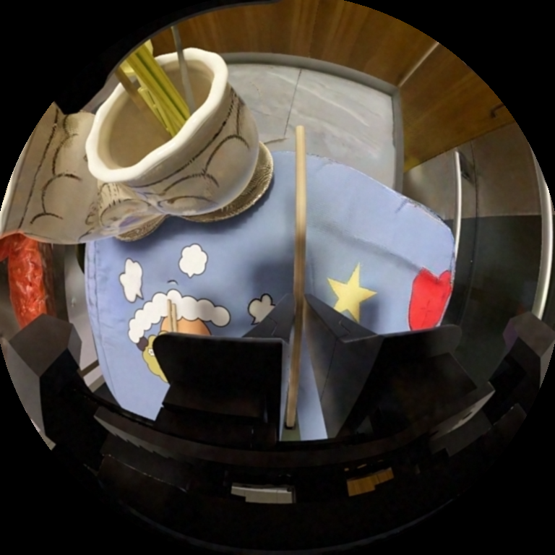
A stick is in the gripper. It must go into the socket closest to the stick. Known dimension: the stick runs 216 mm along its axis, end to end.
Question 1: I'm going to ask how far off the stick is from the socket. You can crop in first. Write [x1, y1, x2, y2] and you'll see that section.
[260, 380, 360, 480]
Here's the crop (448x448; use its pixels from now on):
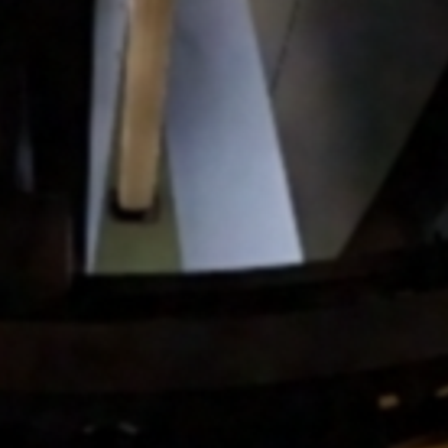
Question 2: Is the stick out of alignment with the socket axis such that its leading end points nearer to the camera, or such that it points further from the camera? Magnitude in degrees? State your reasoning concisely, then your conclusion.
If it were straight, the stick would be seen about 39° from end-on
It's seen about 30° from end-on
Its tail end leans 39 - 30 = 9° nearer to the camera, so its leading end points further from the camera
Answer: Further, 9°
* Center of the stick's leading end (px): (135, 198)
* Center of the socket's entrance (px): (133, 205)
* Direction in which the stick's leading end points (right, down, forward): [0.00, 0.96, 0.29]
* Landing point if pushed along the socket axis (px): (134, 202)
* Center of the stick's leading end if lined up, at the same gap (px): (134, 201)
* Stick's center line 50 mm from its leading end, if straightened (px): (179, 23)
